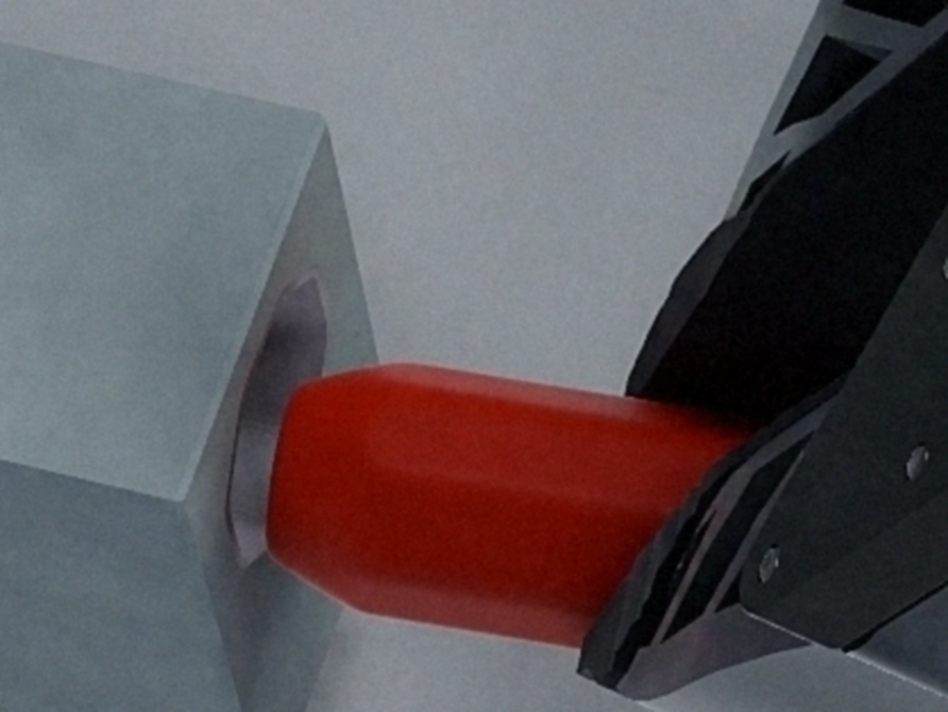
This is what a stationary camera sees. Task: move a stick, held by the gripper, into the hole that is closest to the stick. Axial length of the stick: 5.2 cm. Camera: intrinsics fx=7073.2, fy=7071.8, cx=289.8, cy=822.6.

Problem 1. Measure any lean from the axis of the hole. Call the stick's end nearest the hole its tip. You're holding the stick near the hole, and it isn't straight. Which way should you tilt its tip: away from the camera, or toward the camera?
away

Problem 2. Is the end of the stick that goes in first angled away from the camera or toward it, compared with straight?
toward

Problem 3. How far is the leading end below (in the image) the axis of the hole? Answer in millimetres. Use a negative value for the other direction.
3.9

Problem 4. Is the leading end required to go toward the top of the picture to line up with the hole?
Yes

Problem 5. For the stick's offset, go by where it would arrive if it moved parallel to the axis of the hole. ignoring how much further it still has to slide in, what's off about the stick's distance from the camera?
it's too close

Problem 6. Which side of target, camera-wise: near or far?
Near.

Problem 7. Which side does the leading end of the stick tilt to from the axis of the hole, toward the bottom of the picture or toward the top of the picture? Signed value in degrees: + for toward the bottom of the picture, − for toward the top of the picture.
3.9

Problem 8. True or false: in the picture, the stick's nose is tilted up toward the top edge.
False

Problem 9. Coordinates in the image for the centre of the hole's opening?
(279, 416)

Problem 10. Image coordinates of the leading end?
(281, 470)

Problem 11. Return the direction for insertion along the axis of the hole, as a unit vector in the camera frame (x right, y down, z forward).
[-0.94, -0.23, 0.24]

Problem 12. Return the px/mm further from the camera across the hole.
3.4

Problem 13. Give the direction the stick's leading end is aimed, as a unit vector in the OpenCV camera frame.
[-0.98, -0.17, 0.12]

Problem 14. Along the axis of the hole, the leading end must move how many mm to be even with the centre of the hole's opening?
1.7 mm

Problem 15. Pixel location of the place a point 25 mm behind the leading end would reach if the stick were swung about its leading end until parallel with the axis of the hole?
(599, 545)

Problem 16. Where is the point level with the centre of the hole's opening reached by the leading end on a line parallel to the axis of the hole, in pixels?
(259, 465)

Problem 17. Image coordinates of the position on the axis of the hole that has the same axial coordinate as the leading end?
(300, 422)
